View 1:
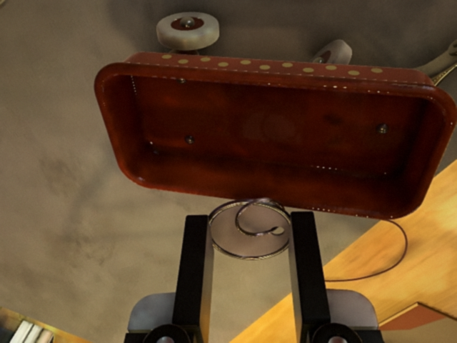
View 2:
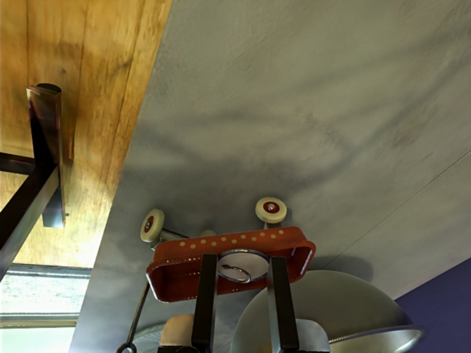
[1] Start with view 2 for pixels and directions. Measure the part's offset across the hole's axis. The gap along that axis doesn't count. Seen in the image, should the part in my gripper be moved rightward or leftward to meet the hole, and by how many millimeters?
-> Leftward, 4.7 mm

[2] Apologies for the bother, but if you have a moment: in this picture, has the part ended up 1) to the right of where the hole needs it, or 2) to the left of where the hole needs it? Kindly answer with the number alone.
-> 1

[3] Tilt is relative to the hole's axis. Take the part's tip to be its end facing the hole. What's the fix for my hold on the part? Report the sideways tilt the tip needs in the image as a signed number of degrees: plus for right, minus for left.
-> -11°

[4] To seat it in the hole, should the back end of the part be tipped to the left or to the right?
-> right

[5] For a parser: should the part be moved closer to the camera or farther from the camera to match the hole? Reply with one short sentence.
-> It should be moved farther from the camera.

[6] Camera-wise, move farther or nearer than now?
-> Farther

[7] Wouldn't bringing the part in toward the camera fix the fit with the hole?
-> No
